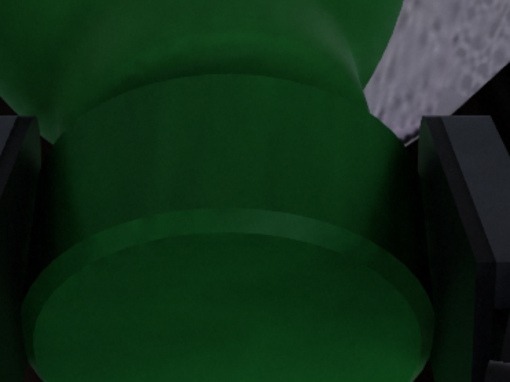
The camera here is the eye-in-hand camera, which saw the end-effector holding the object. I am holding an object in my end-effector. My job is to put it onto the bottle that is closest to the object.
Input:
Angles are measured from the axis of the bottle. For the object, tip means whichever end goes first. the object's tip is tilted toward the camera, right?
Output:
yes
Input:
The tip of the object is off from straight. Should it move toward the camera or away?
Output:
away
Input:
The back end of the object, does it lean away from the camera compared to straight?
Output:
Yes
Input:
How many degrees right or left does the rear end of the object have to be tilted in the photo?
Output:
9° right.
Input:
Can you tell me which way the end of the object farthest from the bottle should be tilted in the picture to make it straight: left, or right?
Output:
Right
